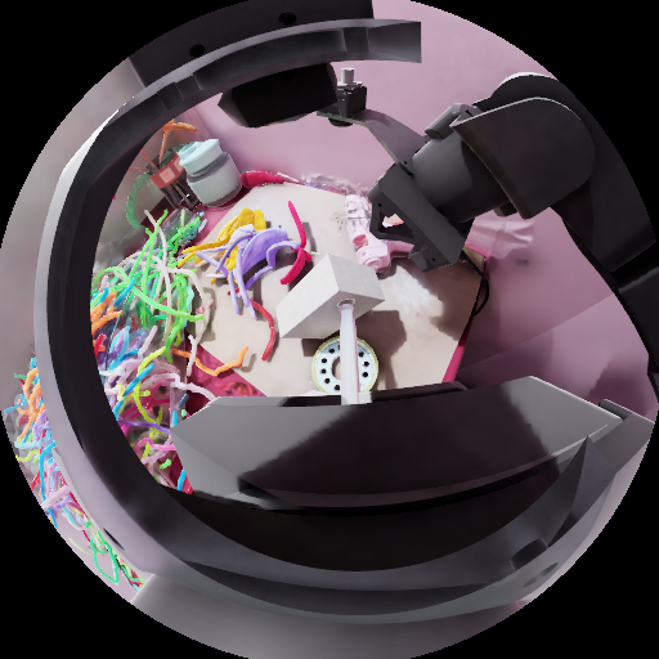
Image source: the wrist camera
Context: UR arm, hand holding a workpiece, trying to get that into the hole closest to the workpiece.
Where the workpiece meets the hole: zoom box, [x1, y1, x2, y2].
[290, 260, 420, 390]
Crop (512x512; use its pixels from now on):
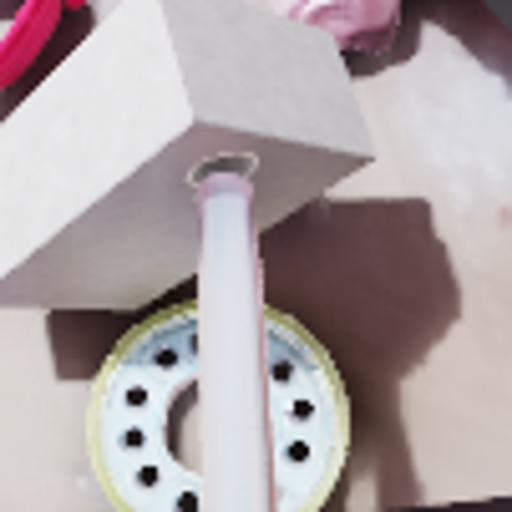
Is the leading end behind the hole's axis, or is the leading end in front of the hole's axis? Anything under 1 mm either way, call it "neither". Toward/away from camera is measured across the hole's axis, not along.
behind
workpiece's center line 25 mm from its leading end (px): [230, 297]
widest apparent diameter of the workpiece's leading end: 57 px
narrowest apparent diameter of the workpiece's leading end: 43 px
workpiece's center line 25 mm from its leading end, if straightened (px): [262, 327]
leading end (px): [225, 194]
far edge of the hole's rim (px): [226, 183]
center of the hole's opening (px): [222, 170]
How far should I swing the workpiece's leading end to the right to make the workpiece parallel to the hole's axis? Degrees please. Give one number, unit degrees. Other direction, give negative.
-8
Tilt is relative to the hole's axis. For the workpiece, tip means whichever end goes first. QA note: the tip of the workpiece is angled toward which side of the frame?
Right
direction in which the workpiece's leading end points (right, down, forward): [0.02, -0.71, 0.70]
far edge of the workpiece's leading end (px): [228, 215]
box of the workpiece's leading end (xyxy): [196, 172, 253, 215]
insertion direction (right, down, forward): [-0.23, -0.92, 0.32]
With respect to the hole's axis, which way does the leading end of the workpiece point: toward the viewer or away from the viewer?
away
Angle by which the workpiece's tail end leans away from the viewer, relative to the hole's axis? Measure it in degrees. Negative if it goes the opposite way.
-28
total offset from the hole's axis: 4 mm
